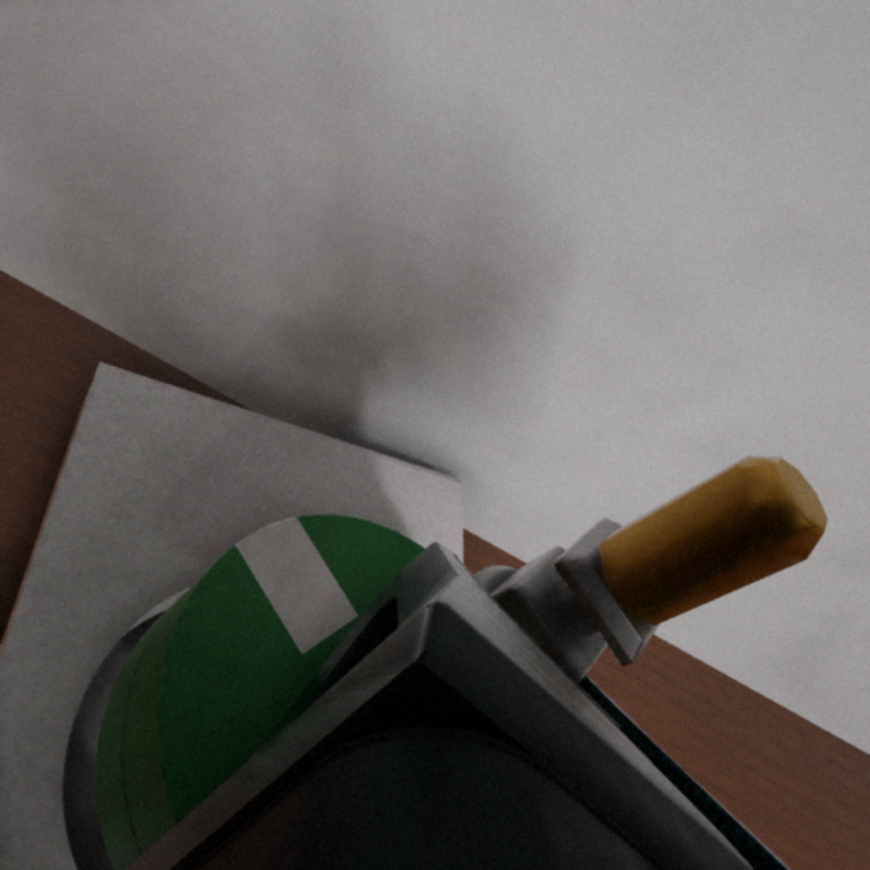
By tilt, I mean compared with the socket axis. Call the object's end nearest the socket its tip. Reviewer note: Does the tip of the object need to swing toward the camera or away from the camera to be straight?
The tip needs to swing 6° away from the camera.
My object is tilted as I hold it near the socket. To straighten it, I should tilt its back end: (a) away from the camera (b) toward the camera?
b
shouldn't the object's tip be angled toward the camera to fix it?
no
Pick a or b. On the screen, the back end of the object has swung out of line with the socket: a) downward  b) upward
b
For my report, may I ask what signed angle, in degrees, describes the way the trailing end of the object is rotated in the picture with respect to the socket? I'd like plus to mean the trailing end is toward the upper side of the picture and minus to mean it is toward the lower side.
+7°
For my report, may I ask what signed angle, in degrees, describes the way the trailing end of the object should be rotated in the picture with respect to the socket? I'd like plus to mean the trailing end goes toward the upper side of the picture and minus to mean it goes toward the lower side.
-7°
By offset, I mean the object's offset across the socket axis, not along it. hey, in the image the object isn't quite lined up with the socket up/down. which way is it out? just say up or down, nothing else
down
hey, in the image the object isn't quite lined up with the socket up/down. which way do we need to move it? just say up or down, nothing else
up
